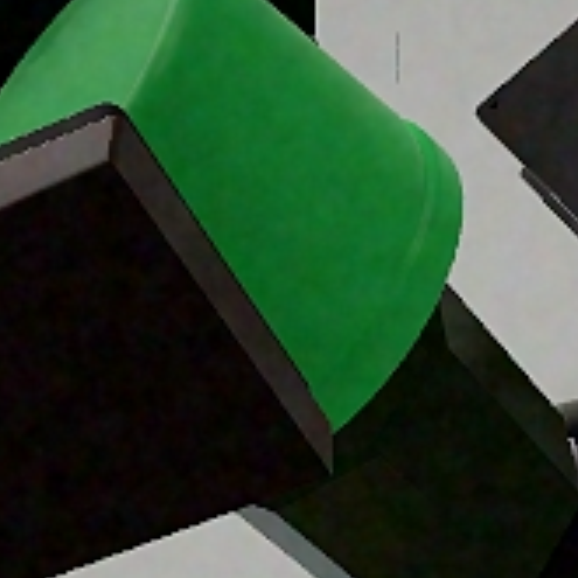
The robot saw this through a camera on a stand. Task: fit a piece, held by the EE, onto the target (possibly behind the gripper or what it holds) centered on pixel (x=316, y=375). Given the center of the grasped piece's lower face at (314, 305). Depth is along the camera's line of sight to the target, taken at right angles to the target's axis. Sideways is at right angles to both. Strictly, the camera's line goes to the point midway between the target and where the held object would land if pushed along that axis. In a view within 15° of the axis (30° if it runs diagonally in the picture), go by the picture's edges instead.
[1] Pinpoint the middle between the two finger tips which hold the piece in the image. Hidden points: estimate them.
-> (235, 109)
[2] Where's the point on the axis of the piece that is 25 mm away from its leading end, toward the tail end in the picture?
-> (51, 103)
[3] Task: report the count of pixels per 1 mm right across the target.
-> 12.8
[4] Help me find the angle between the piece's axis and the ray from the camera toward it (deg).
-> 62°
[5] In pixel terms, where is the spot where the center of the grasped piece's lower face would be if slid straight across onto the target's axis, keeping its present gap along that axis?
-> (285, 344)
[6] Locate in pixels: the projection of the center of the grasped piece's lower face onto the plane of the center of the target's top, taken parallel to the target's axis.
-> (344, 336)
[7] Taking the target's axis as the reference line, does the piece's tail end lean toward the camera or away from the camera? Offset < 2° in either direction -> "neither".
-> Away
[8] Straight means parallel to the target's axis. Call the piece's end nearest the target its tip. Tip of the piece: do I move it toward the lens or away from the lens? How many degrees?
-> Away from the lens, 5°
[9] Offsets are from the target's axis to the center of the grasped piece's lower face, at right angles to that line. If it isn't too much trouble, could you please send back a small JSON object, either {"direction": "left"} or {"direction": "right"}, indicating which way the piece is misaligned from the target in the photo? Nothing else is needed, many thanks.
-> {"direction": "right"}
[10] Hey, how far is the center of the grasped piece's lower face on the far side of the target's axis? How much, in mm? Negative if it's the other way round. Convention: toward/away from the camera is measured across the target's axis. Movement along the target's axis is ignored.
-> +1
